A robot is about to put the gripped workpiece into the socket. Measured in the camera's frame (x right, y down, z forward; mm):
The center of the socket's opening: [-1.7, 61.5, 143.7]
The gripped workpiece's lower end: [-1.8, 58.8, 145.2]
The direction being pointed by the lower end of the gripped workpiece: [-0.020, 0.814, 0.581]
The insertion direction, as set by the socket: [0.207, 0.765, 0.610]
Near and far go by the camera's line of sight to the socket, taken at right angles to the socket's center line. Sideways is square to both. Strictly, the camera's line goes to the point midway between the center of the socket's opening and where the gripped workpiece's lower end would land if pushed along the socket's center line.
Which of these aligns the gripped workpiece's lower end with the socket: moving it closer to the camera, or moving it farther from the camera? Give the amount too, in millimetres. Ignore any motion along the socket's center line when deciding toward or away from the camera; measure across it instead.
2.6 mm closer

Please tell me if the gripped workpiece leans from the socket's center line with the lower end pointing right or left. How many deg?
13° left

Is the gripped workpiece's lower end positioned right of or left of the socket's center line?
right
